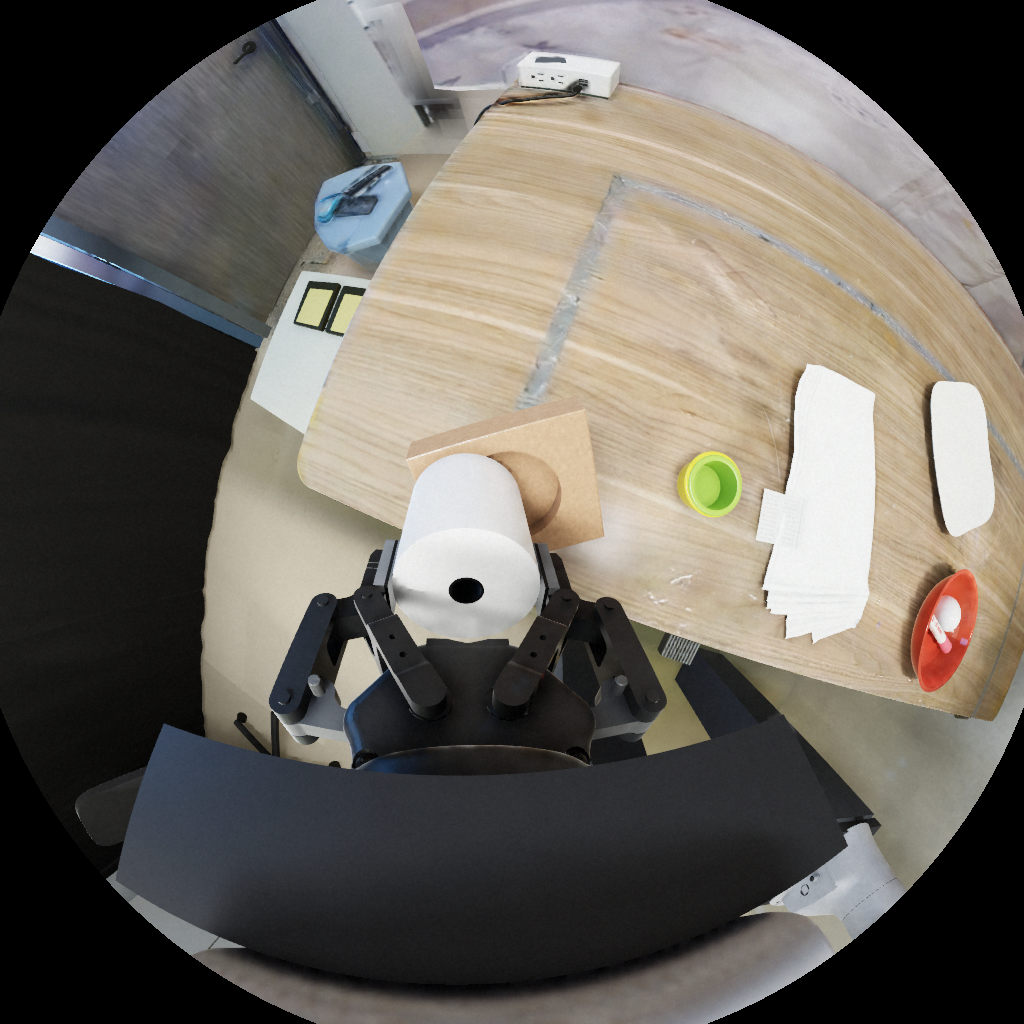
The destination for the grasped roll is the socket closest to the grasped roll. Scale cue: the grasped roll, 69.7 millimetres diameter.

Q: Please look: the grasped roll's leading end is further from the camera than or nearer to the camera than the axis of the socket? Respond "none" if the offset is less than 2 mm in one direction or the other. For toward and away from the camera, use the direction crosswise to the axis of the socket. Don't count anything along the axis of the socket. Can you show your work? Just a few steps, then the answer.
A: Leading end at (466, 503), socket at (508, 500)
Gap along the axis ≈ 4.9 mm
Pushed straight in, it lands at (466, 499)
Its miss has a component of 4.2 px nearer to the camera
Scale that way ≈ 1.29 px/mm
Offset = 4.2 / 1.29 = 3.3 mm
=> nearer

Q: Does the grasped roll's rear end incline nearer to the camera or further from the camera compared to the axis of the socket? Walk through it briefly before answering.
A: If it were straight, the grasped roll would be seen about 33° from end-on
It's seen about 30° from end-on
Its rear end leans 33 - 30 = 3° nearer to the camera, so its leading end points further from the camera
=> nearer

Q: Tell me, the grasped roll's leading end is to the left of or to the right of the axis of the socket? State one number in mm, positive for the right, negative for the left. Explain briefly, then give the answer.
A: Leading end at (466, 503), socket at (508, 500)
Gap along the axis ≈ 4.9 mm
Pushed straight in, it lands at (466, 499)
Its miss has a component of 42.5 px to the left
Scale that way ≈ 1.53 px/mm
Offset = 42.5 / 1.53 = 27.8 mm
=> -27.8

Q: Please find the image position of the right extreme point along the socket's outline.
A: (561, 495)

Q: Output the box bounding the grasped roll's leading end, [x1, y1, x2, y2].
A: [411, 453, 520, 547]

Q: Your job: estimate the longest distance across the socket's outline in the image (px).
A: 107

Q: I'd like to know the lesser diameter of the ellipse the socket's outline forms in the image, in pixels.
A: 89

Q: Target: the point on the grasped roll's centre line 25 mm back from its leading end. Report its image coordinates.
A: (466, 525)

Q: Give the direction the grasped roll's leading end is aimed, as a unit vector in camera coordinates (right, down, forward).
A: [-0.10, -0.52, 0.85]
